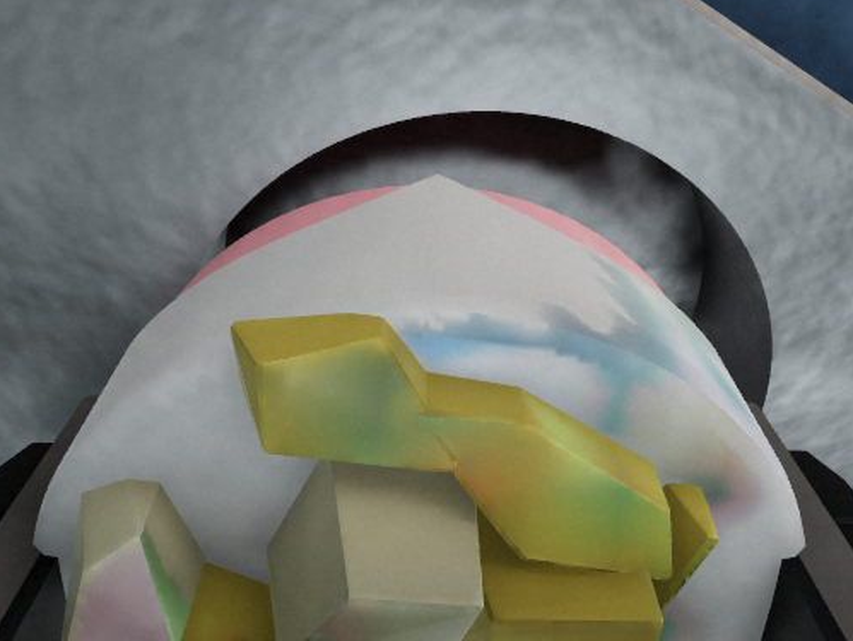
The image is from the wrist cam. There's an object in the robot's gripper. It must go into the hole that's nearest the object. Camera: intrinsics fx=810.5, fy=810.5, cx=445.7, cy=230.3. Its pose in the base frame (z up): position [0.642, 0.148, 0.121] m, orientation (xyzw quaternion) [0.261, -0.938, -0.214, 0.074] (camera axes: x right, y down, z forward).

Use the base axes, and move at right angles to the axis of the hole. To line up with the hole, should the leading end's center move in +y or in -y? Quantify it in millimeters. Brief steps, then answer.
Move right ≈ 6.6 mm, along [-0.83, -0.56, 0.00]
Move away from the camera ≈ -4.9 mm, along [-0.56, 0.83, 0.00]
y: 6.6 × -0.56 + -4.9 × 0.83 = -7.8 mm
Answer: 7.8 mm -y
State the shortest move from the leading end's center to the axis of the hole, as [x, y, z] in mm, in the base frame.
[-2.8, -7.7, 0.0]
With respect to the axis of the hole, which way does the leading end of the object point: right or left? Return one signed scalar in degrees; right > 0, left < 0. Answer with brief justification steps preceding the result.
Leading end at [423, 434]
20 mm back along its center line: [423, 565]
If it were straight, that would be at [424, 566]
The difference has a component of 0.7 px left
At about 9.95 px/mm, that's 0.7 / 9.95 = 0.1 mm
Its tail end leans asin(0.1 / 20) = 0° that way
Answer: 0
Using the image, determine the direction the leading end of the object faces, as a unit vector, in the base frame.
[-0.01, 0.01, -1.00]
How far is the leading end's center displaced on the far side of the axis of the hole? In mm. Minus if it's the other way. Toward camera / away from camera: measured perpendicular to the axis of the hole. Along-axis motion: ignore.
4.9
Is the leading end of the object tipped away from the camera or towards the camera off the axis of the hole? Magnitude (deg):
1° away
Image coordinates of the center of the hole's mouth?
[475, 395]
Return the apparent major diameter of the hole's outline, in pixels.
598
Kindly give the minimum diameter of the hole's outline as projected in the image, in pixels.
485
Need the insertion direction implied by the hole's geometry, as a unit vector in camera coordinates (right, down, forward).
[-0.03, -0.44, 0.90]
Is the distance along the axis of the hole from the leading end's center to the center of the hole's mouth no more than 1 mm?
Yes
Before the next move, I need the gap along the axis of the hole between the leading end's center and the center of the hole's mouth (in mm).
0.9
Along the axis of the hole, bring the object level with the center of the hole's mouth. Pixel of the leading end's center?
[423, 429]
